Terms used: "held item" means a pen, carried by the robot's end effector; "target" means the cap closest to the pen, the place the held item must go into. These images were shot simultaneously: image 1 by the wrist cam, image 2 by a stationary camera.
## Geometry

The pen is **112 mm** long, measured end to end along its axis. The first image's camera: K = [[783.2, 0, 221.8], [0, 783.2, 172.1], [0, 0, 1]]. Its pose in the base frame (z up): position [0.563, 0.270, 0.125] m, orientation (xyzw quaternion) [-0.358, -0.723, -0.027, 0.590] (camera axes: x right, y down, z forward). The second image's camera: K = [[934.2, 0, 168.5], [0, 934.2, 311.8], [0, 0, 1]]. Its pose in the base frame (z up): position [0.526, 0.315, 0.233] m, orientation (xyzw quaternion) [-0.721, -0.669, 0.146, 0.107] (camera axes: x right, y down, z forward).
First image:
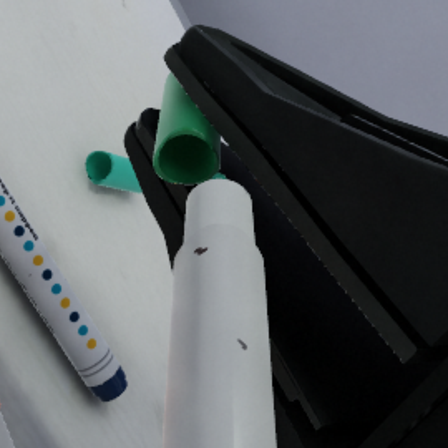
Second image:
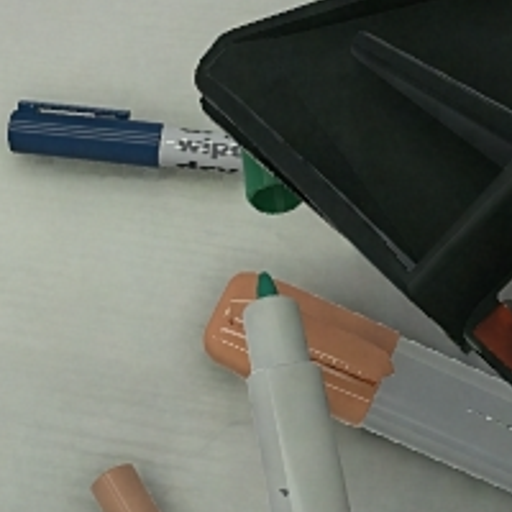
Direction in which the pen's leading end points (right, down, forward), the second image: [-0.14, -0.92, 0.37]
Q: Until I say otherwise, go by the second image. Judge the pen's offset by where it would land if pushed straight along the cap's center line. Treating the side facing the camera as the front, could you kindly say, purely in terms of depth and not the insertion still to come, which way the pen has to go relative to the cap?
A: Toward the back
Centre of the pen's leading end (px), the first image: (218, 175)
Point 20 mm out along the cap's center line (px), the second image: (290, 296)
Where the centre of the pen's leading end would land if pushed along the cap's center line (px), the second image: (252, 173)
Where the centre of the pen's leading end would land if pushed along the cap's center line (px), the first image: (219, 115)
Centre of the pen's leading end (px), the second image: (263, 272)
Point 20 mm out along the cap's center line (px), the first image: (181, 225)
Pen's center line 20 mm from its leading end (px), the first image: (219, 267)
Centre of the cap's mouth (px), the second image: (278, 198)
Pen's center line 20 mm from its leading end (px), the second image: (284, 385)
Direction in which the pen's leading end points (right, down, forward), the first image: [-0.01, -0.60, 0.80]
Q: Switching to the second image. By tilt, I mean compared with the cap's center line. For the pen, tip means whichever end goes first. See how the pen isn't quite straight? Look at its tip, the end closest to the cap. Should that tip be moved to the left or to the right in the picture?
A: Right
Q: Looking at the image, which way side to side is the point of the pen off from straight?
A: Left
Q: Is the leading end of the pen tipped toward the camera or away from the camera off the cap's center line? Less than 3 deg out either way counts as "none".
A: none
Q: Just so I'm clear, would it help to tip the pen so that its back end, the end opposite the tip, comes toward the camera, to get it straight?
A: Yes
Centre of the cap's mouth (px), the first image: (186, 159)
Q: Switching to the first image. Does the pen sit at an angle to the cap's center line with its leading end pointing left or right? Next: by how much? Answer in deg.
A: 1 deg left
